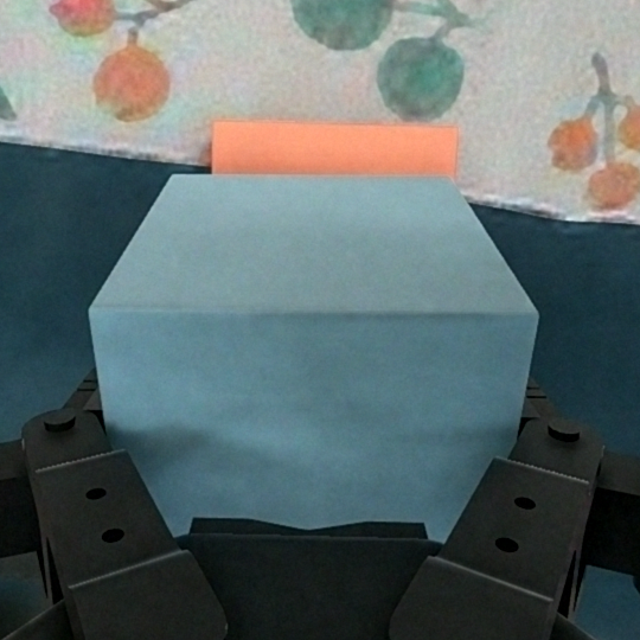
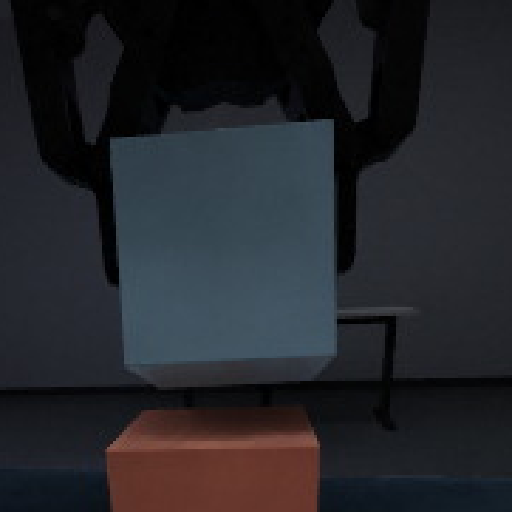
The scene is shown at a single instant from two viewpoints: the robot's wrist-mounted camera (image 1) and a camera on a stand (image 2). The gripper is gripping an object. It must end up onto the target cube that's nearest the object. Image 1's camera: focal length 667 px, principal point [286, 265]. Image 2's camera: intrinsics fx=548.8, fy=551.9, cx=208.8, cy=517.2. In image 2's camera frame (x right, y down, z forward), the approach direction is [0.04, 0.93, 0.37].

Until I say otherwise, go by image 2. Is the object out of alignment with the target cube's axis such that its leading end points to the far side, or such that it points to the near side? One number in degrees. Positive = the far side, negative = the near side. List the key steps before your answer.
If it were straight, the object would be seen about 83° from end-on
It's seen about 97° from end-on
Its rear end leans 97 - 83 = 14° to the far side, so its leading end points to the near side
Final answer: -14
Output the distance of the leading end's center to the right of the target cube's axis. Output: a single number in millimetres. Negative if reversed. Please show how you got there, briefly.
Leading end at [232, 375], target cube at [217, 424]
Gap along the axis ≈ 16.2 mm
Pushed straight on, it lands at [233, 417]
Its miss has a component of 16.2 px right
Scale that way ≈ 2.56 px/mm
Offset = 16.2 / 2.56 = 6.3 mm
Final answer: 6.3
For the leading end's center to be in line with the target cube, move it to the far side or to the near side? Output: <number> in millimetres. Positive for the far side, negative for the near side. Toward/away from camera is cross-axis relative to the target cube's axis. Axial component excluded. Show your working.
Leading end at [232, 375], target cube at [217, 424]
Gap along the axis ≈ 16.2 mm
Pushed straight on, it lands at [233, 417]
Its miss has a component of 6.4 px to the far side
Scale that way ≈ 0.54 px/mm
Offset = 6.4 / 0.54 = 11.9 mm
Final answer: -11.9
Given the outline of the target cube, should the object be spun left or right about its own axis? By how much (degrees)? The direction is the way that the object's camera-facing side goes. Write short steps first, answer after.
Across its leading end, its midline runs from [144, 379] to [322, 370]
Matched to the target cube, that would run from [144, 380] to [322, 370]
So it's rolled about 1° right
Final answer: left, 1°
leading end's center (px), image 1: [308, 298]
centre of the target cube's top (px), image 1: [330, 244]
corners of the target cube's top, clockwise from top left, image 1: [210, 117], [462, 124], [443, 364], [209, 354]
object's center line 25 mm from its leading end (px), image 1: [308, 348]
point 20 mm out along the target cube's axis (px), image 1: [331, 257]
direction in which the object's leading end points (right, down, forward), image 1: [0.03, -0.43, 0.90]
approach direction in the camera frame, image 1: [0.05, -0.19, 0.98]
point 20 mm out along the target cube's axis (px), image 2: [215, 369]
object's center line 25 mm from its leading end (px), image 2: [229, 308]
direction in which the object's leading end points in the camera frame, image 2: [0.04, 0.99, 0.13]
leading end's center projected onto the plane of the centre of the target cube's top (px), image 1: [309, 285]
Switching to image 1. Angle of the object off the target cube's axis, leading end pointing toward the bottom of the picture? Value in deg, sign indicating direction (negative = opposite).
-14
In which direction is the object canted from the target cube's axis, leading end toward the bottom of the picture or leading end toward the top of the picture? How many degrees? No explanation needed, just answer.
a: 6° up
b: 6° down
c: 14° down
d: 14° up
d
